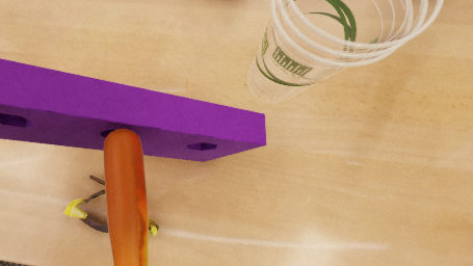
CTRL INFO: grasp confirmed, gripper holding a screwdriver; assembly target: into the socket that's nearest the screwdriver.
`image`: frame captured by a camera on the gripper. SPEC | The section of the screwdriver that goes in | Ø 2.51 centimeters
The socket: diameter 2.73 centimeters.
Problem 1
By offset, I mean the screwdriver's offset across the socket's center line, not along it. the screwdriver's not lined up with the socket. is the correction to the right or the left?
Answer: to the left

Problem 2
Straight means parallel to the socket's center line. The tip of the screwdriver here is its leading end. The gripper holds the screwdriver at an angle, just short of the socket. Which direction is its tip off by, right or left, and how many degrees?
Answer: Left, 6 degrees

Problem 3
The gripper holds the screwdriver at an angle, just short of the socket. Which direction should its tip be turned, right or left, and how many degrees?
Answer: Right, 6 degrees

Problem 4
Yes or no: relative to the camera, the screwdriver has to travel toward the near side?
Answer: No
